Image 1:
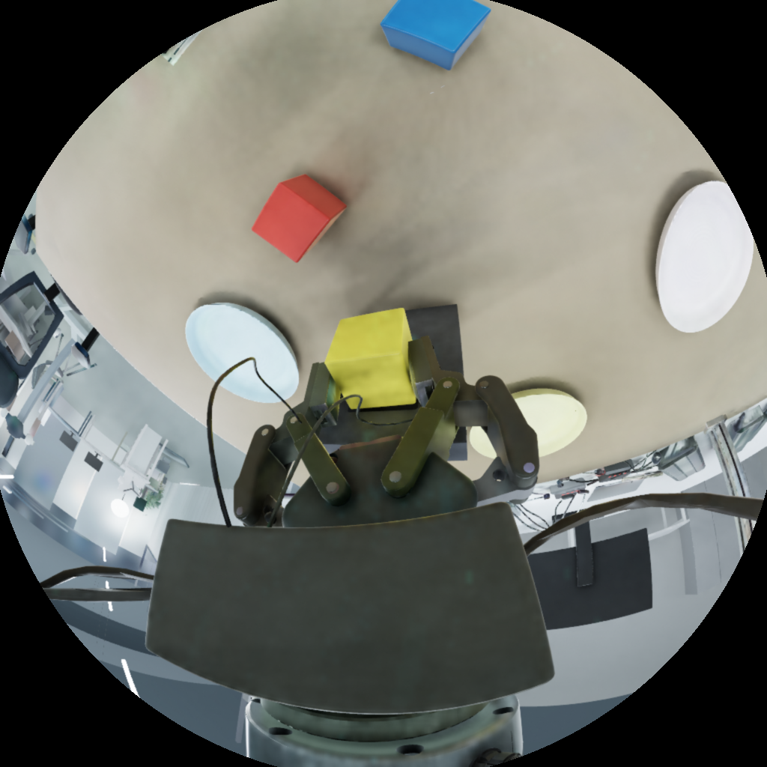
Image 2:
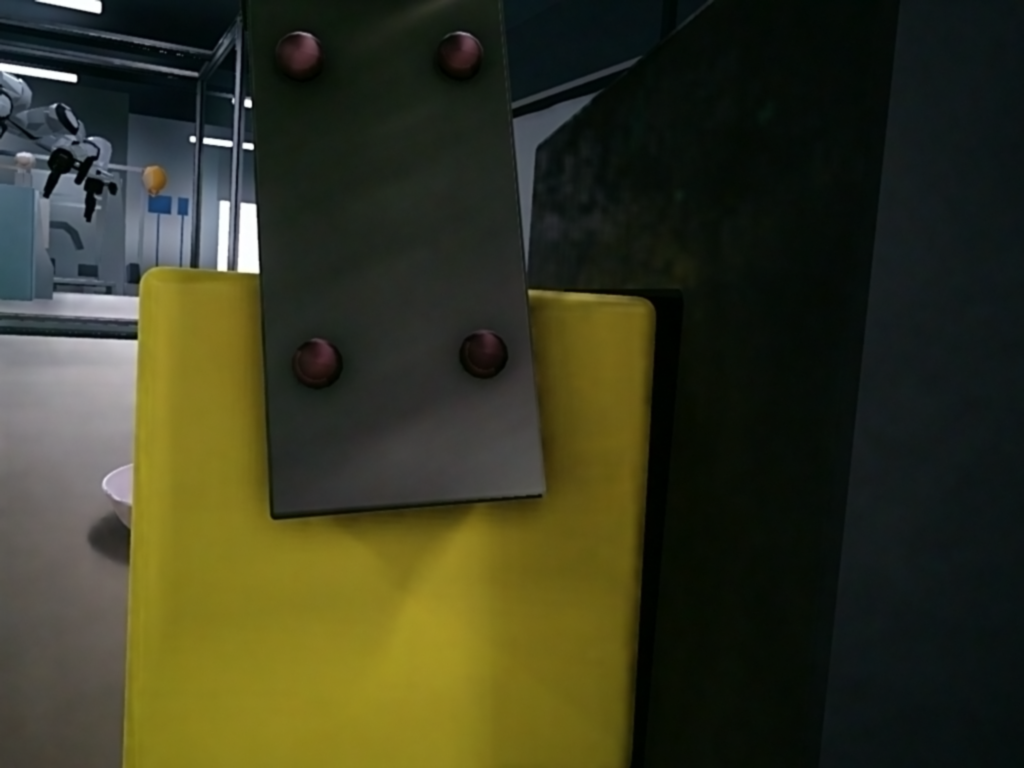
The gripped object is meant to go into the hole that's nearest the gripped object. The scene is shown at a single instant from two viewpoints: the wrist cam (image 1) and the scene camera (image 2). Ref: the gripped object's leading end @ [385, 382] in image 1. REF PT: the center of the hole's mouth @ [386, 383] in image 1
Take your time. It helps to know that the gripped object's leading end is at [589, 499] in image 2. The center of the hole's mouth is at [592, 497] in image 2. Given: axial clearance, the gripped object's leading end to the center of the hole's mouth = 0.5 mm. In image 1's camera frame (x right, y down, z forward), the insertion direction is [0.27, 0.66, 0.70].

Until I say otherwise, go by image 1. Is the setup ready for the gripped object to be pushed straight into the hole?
Not yet. Turn the gripped object 3° clockwise, as seen from its rear end. Then push it straight in.
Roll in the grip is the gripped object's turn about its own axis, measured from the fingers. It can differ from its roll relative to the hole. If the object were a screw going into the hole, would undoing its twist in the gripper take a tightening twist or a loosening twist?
It would take a loosening twist of 10 degrees.
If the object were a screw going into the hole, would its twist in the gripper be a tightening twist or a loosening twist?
It would be a tightening twist of 10 degrees.
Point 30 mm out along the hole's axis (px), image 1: [374, 354]
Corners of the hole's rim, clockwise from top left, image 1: [361, 362], [422, 356], [417, 409], [347, 412]
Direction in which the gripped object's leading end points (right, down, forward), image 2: [0.99, 0.05, 0.16]
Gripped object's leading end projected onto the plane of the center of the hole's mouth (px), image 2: [593, 499]
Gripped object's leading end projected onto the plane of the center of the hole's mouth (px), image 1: [385, 383]
